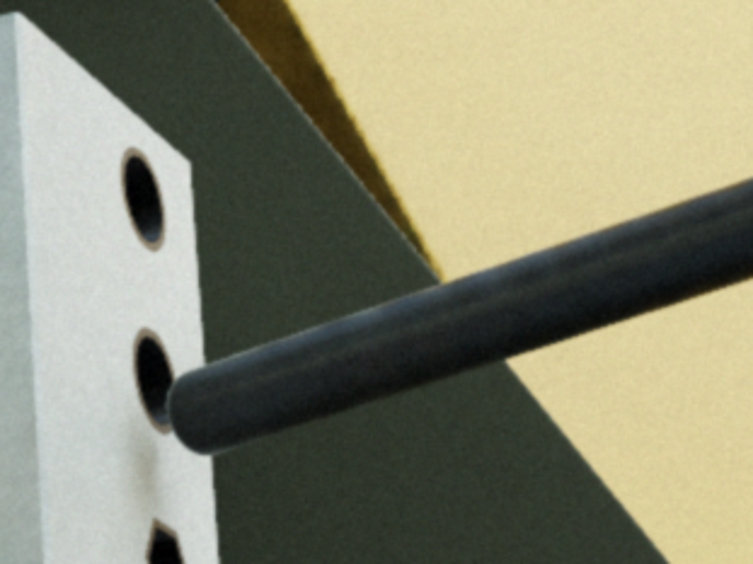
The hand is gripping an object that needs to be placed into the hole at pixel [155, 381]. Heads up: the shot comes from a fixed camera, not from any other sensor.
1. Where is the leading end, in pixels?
(181, 419)
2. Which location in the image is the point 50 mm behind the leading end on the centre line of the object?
(569, 289)
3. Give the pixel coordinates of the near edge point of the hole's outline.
(139, 384)
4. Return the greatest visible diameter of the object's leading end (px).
80 px
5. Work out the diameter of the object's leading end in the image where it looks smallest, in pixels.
39 px
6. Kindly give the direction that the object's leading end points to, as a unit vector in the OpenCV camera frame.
[-0.83, 0.27, 0.50]
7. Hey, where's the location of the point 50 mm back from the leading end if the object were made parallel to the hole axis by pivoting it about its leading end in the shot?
(602, 329)
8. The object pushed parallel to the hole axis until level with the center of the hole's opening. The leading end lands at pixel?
(142, 428)
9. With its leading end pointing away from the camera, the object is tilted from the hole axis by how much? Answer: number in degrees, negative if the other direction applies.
+8
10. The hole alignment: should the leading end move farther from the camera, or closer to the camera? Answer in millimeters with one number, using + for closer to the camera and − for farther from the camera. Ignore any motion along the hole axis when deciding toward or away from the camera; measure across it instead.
-7.1
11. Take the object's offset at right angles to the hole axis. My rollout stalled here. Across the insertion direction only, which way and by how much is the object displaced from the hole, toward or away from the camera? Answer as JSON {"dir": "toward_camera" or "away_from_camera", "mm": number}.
{"dir": "toward_camera", "mm": 7.1}
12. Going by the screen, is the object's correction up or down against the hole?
The correction is up on the screen.
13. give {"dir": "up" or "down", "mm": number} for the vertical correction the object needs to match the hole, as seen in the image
{"dir": "up", "mm": 5.0}
